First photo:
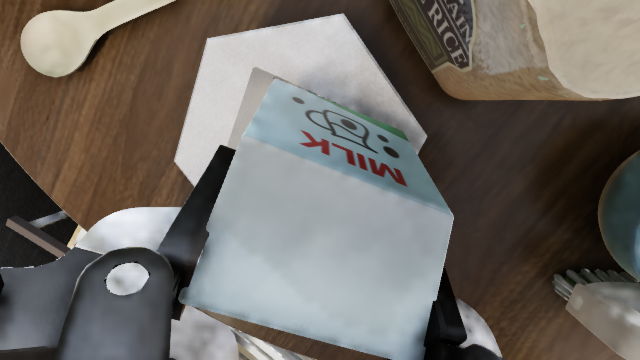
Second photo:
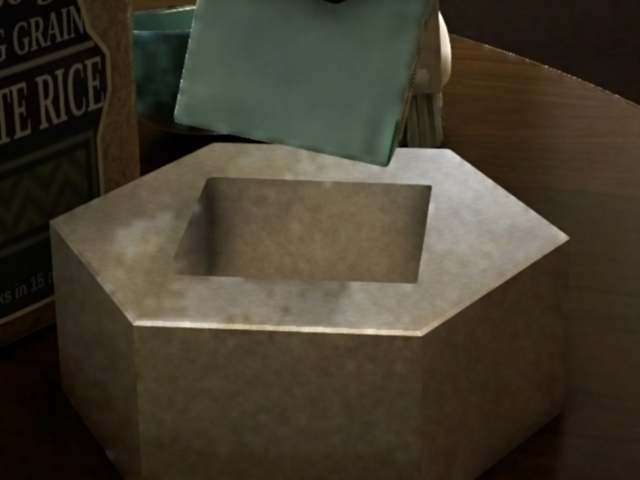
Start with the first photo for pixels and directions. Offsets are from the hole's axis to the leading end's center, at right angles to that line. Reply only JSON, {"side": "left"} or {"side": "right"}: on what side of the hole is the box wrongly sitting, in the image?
{"side": "right"}
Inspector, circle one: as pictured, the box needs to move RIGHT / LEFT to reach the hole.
Left
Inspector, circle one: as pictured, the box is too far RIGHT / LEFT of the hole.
Right
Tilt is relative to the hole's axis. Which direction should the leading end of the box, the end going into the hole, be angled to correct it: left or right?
right
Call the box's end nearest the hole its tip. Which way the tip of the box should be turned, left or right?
It should be turned to the right.
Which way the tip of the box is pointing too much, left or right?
It points too much to the left.
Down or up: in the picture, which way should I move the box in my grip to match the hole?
up
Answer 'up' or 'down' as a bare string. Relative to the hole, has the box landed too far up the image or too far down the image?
down
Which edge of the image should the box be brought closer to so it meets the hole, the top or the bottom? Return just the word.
top
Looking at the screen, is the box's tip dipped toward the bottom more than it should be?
No
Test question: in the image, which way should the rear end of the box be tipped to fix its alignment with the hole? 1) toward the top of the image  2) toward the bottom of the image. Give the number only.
1
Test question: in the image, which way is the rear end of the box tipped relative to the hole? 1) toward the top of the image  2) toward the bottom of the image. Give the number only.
2
